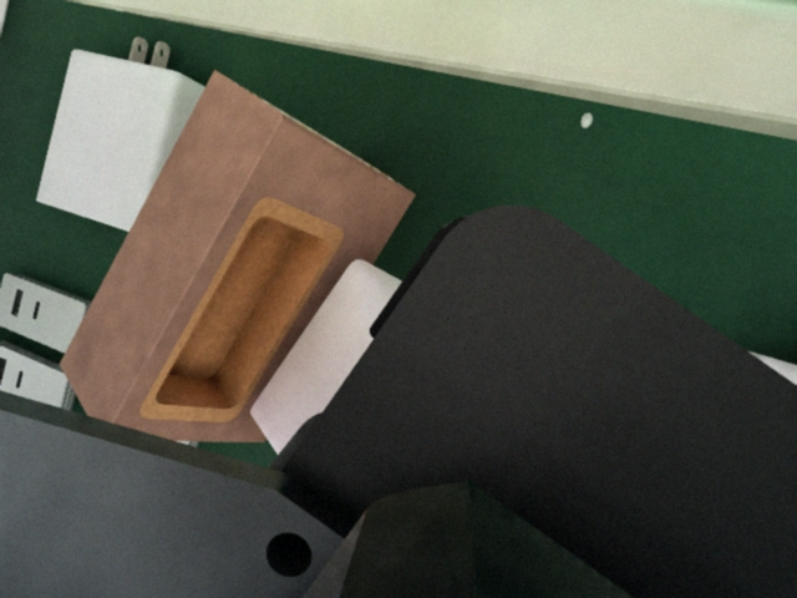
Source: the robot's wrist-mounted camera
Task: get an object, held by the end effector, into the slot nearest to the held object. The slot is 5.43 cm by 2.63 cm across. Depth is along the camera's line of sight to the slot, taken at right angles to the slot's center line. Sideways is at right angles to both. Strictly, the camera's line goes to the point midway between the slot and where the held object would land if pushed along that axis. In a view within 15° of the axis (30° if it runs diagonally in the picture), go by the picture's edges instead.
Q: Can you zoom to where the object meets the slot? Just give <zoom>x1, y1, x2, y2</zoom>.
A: <zoom>0, 30, 480, 510</zoom>
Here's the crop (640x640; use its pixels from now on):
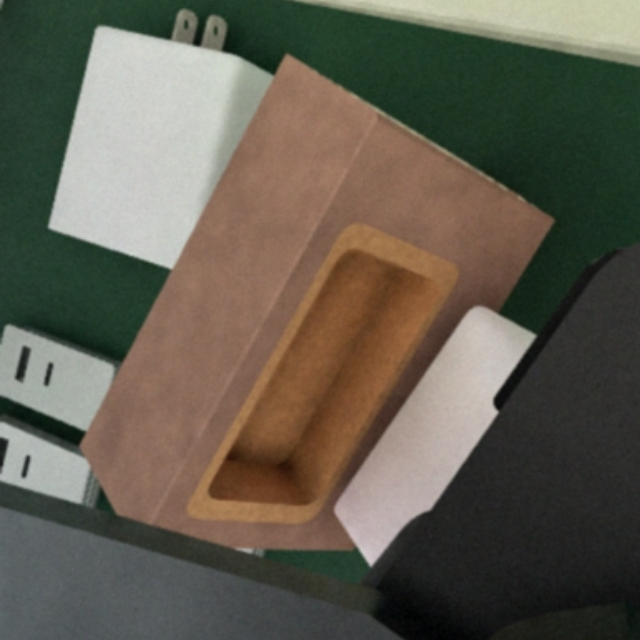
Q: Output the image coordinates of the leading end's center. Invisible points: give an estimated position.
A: [441, 424]
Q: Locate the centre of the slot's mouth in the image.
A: [328, 387]
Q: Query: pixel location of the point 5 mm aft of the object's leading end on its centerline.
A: [453, 437]
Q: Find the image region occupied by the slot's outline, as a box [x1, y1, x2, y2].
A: [201, 244, 445, 506]
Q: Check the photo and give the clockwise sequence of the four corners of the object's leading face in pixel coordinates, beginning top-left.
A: [473, 300], [548, 341], [414, 531], [327, 513]
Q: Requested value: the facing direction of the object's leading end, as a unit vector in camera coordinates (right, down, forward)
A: [-0.57, -0.51, 0.65]
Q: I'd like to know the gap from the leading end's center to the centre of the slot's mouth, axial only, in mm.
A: 5.2 mm
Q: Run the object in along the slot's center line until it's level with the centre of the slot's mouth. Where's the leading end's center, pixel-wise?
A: [428, 411]
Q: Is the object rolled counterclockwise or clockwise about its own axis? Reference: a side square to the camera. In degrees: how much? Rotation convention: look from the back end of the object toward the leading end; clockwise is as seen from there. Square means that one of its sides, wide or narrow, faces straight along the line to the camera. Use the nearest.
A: Counterclockwise, 20°
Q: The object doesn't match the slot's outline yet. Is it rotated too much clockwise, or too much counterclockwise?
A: It's rotated too much clockwise.
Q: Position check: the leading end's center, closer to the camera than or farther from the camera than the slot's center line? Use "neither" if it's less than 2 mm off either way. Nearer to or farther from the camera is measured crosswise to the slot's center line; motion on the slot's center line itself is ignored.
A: Farther
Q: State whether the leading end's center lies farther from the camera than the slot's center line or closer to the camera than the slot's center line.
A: Farther
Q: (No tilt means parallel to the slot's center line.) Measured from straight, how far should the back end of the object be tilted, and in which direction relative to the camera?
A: 5°, away from the camera
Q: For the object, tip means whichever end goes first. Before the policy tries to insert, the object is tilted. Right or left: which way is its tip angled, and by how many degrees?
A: Right, 3 degrees
